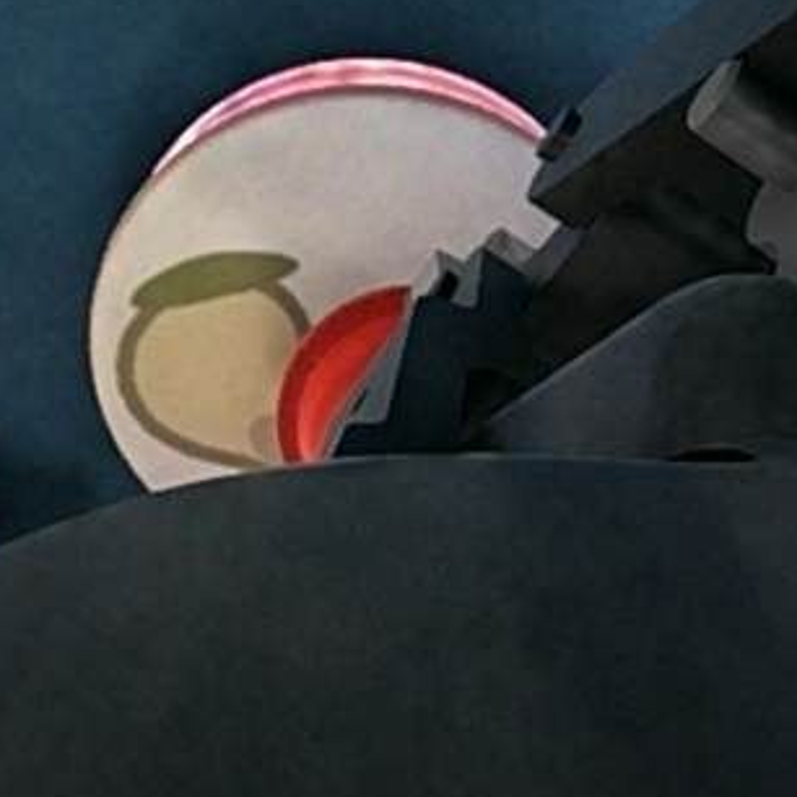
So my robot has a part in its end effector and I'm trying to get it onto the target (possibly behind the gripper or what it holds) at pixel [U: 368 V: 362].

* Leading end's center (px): (408, 412)
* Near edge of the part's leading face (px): (401, 284)
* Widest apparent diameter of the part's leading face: 266 px
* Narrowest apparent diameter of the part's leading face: 245 px
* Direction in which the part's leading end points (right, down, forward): [-0.16, -0.32, 0.93]
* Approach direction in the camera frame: [-0.04, -0.48, 0.88]
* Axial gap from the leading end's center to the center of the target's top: 0.69 cm
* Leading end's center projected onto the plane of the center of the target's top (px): (406, 385)

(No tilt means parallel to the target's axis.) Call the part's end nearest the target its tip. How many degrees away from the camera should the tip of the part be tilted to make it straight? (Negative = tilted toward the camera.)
-9°

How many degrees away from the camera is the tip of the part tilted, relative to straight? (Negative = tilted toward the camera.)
9°

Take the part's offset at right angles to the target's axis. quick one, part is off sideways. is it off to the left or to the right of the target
to the right

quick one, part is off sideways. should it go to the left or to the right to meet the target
to the left

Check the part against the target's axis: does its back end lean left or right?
Right

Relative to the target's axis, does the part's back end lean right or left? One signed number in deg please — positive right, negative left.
7

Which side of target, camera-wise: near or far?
Far.
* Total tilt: 11°
